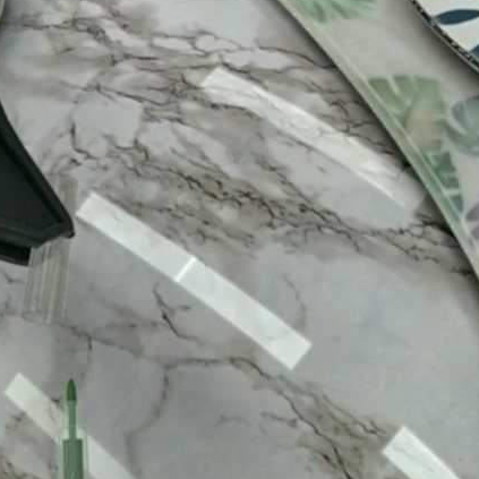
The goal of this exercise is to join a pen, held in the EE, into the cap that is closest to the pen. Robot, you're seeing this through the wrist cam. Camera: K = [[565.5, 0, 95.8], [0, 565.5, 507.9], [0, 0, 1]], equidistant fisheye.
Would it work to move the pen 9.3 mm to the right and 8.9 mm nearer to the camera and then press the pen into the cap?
No. That move goes the wrong way. Tilt the pen's back end 8 deg to the left and 3 deg nearer to the camera, pivoting on its leading end. Move the pen 9.3 mm to the left and 8.9 mm nearer to the camera. Then slide it straight in.
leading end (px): (71, 378)
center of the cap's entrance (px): (41, 318)
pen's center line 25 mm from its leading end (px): (73, 474)
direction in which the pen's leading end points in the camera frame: [-0.03, -1.00, -0.06]
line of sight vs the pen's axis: 80 deg
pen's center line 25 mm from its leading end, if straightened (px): (60, 473)
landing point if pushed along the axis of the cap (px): (76, 333)
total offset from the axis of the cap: 12.9 mm
